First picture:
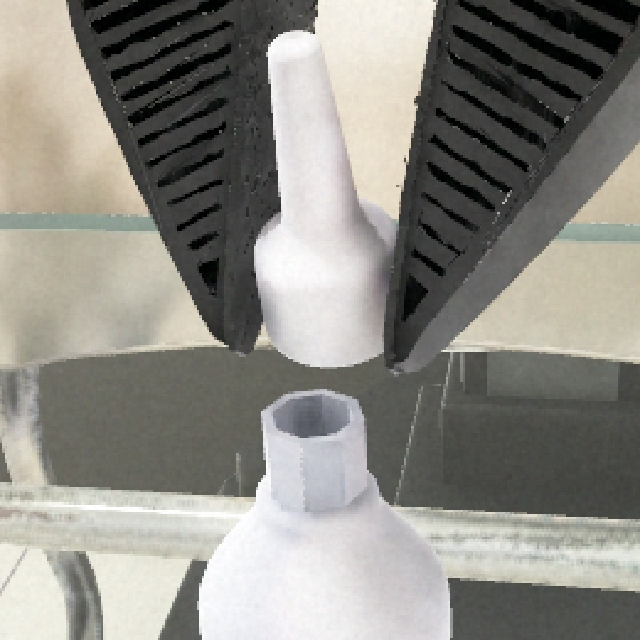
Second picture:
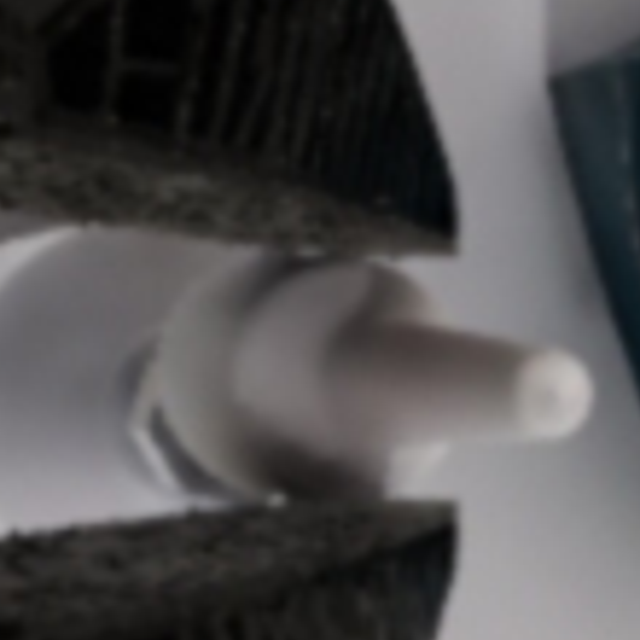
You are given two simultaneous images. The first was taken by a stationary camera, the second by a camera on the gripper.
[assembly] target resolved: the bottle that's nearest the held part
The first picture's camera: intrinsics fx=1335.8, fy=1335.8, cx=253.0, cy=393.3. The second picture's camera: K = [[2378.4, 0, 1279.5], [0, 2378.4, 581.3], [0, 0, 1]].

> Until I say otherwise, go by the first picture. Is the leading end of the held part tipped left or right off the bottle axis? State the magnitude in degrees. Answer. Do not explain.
5.0° right

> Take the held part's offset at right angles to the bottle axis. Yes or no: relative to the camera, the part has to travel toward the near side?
No

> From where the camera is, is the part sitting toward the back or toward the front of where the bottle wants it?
front

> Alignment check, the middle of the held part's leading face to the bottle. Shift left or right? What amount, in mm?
4.2 mm left

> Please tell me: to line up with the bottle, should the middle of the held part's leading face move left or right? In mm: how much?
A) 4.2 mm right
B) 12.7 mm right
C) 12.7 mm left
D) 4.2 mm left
D

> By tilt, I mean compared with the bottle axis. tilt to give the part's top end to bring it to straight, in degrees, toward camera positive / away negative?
-14.1°

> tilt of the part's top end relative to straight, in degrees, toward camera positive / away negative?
+14.1°
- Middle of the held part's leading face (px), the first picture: [338, 321]
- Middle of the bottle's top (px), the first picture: [312, 415]
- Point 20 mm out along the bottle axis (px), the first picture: [304, 287]
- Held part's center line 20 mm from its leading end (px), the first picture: [319, 201]
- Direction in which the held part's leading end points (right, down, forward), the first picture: [0.16, 0.70, 0.69]
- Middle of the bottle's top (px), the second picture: [241, 423]
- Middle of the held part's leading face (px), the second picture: [273, 375]
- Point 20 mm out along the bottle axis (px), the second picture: [287, 433]
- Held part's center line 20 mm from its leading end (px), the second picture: [397, 383]
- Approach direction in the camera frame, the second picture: [-0.55, -0.10, 0.83]
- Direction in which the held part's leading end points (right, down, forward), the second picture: [-0.74, -0.09, 0.66]
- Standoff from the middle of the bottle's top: 15.3 mm
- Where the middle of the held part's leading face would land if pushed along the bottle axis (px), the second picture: [239, 371]
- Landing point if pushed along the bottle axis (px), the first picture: [343, 419]

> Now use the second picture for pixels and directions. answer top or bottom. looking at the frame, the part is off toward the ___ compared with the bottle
top
